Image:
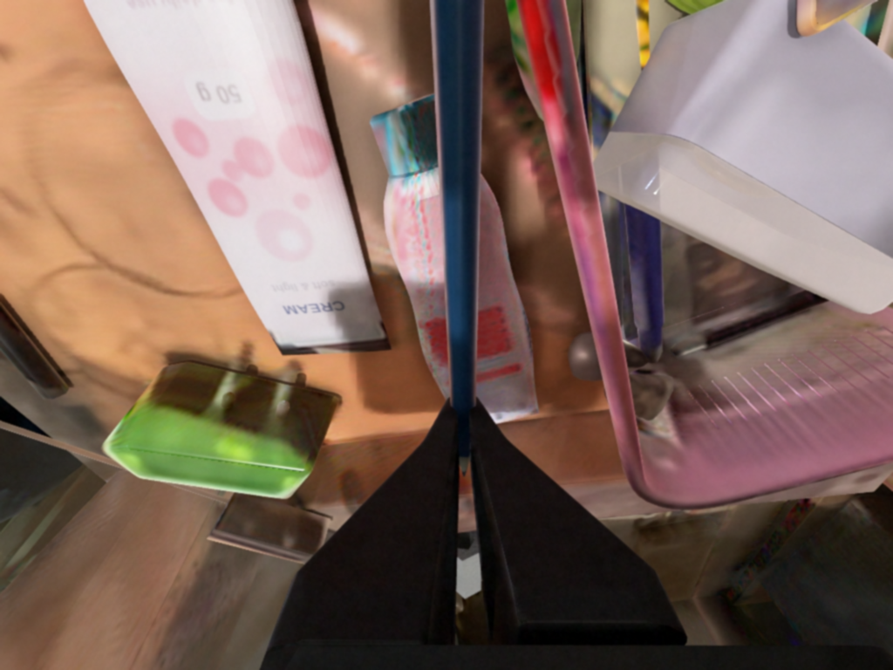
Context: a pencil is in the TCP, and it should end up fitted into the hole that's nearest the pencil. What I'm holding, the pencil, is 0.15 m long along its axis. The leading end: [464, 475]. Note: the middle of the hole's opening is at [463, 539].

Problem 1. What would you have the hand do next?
Swing the pencil's rear end 4.6° further from the camera, pivoting on its leading end. Shift the pencil 1.7 mm to the left and 1.6 mm further from the camera. Then guide it straight in.
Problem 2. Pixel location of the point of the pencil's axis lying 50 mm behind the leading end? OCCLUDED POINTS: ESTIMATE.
[462, 388]
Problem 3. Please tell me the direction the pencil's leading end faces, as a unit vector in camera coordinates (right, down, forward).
[0.04, 0.79, 0.61]
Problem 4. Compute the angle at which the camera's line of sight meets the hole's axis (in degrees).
24.8°
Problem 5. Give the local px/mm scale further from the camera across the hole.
2.2
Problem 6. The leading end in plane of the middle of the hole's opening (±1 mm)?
no
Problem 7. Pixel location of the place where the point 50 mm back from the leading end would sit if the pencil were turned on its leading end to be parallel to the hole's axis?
[459, 379]
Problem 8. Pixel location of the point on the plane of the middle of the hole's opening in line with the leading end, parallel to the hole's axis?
[467, 542]
